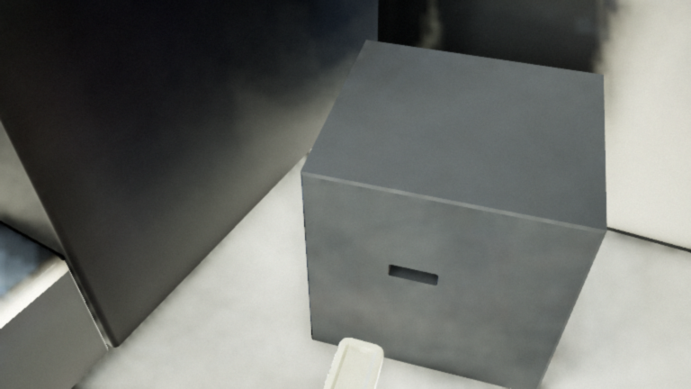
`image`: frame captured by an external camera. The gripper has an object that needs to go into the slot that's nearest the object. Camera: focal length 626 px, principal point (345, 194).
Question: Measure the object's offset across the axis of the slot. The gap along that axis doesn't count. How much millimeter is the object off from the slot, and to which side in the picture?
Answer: 6 mm to the left
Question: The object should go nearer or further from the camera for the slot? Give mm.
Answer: Nearer, 3 mm.
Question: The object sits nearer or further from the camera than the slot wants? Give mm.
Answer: Further, 3 mm.
